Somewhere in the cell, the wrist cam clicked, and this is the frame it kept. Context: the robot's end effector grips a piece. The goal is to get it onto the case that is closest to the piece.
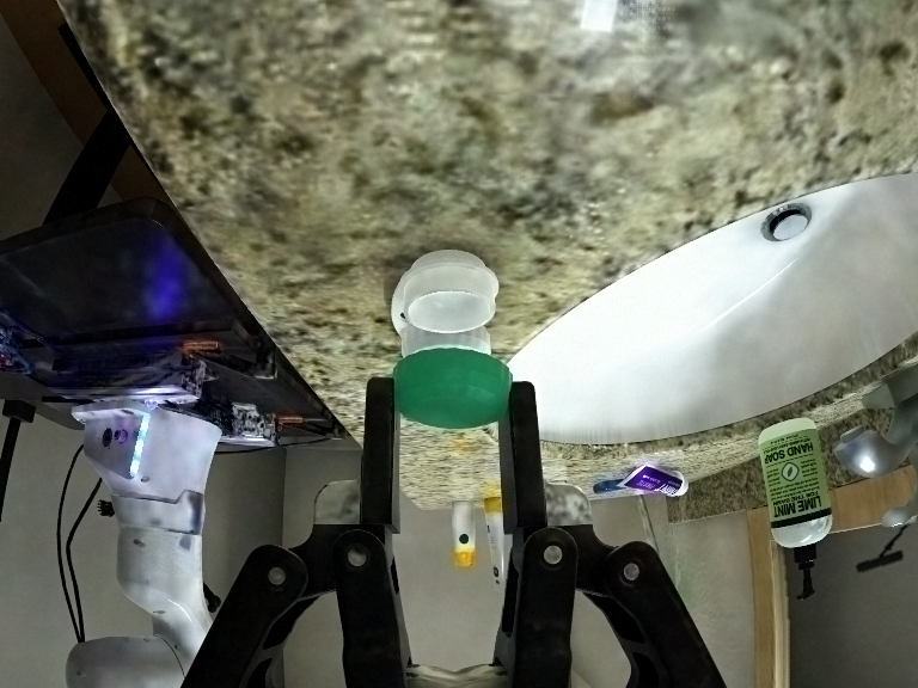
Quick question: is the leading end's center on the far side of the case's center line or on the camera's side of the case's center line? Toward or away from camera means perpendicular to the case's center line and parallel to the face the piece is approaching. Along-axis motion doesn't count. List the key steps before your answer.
Leading end at (452, 377), case at (449, 312)
Gap along the axis ≈ 21.9 mm
Pushed straight on, it lands at (450, 305)
Its miss has a component of 6.9 px towards the camera
Scale that way ≈ 1.7 px/mm
Offset = 6.9 / 1.7 = 4.1 mm
=> Camera's side
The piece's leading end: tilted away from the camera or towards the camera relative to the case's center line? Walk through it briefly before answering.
If it were straight, the piece would be seen about 69° from end-on
It's seen about 63° from end-on
Its back end leans 69 - 63 = 6° towards the camera, so its leading end points away from the camera
=> Away
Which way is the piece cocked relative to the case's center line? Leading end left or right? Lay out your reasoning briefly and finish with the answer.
Leading end at (452, 377)
10 mm back along its center line: (450, 412)
If it were straight, that would be at (453, 414)
The difference has a component of 2.8 px left
At about 3.92 px/mm, that's 2.8 / 3.92 = 0.7 mm
Its back end leans asin(0.7 / 10) = 4° that way, so its leading end points right
=> Right
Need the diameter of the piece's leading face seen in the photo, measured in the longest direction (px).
121
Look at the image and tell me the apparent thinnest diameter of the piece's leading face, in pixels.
56
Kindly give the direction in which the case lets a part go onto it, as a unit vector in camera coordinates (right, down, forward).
[-0.03, -0.91, 0.42]
